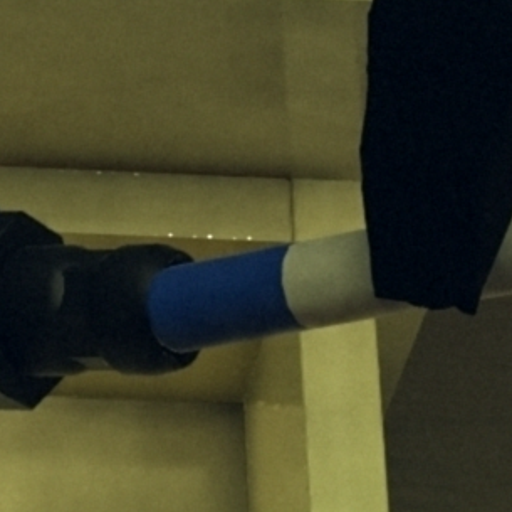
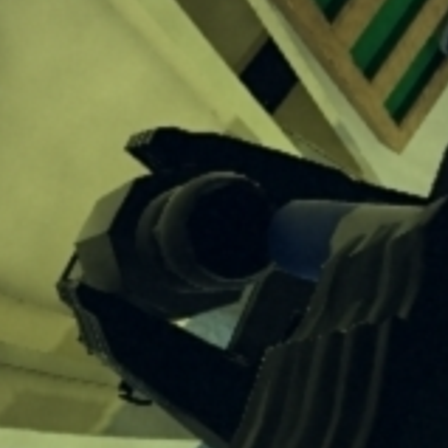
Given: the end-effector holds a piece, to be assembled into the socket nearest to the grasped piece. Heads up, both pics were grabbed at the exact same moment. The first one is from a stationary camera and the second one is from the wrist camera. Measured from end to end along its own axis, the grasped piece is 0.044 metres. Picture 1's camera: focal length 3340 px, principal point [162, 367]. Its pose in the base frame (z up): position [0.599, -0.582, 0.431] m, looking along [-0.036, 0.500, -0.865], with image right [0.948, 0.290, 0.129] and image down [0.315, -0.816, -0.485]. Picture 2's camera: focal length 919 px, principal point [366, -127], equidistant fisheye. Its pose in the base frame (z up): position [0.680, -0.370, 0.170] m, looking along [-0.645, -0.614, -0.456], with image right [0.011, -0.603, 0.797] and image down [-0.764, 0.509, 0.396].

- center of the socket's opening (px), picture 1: [180, 310]
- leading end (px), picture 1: [166, 311]
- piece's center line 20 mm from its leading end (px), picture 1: [331, 280]
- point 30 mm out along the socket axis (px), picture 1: [439, 309]
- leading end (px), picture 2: [299, 237]
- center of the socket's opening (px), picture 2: [232, 228]
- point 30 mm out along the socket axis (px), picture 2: [343, 196]
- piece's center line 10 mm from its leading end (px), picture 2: [338, 243]
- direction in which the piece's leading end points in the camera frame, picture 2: [-0.48, 0.28, 0.83]
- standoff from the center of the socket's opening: 2.4 mm
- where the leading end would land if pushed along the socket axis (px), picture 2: [291, 238]
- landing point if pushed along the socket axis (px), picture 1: [146, 311]
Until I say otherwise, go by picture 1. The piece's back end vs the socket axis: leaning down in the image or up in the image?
up
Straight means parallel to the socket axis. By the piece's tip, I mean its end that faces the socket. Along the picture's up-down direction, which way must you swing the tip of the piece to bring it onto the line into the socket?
Upward
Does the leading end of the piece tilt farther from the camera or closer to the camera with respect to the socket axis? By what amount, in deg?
4° farther
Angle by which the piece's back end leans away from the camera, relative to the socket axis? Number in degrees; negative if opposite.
-4
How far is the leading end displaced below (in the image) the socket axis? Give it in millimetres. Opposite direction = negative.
0.1
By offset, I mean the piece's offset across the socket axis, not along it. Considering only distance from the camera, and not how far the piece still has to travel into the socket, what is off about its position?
It is too close to the camera
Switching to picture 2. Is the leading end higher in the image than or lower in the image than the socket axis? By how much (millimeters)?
2.8 mm lower
